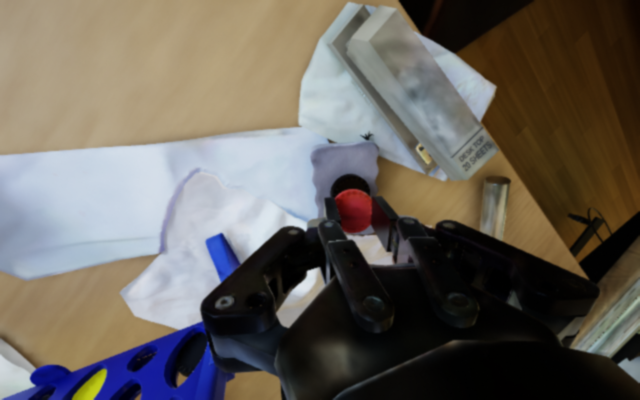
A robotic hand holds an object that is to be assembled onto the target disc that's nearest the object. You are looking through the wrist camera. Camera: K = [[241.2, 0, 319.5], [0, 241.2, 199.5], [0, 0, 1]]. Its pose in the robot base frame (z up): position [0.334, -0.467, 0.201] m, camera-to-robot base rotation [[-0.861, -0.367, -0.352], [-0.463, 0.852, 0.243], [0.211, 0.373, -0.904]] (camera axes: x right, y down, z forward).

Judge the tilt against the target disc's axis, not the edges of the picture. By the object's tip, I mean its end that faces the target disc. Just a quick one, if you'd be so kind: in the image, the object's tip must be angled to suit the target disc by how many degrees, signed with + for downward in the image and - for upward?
-8.7°
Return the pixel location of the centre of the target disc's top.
[351, 195]
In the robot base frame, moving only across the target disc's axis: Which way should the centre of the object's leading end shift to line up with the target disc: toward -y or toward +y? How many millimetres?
6.1 mm -y
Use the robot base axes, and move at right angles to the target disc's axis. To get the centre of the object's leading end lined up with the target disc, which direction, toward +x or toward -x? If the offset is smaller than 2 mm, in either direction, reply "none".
-x
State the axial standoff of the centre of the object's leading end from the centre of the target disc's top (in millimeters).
19.0
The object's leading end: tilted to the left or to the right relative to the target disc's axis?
right
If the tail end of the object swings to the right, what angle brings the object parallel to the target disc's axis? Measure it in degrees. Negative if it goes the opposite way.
8.4
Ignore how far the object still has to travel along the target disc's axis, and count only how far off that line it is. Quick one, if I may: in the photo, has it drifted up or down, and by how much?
Down, 3.8 mm
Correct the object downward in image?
No
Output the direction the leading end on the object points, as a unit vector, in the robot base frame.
[-0.20, 0.06, -0.98]
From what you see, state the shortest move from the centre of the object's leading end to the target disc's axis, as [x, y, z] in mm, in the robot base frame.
[-3.2, -6.1, 0.0]
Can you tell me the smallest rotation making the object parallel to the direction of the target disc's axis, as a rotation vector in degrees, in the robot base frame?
[-4, -12, 0]
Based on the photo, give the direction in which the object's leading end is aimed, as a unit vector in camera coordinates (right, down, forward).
[-0.06, -0.24, 0.97]
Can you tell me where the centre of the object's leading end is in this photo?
[352, 209]
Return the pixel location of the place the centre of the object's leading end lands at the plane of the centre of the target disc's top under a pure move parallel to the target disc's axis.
[344, 200]
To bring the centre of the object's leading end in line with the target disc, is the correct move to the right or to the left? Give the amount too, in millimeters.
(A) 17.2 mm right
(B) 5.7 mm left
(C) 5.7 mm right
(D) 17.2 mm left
C
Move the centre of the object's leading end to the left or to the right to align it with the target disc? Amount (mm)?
5.7 mm right
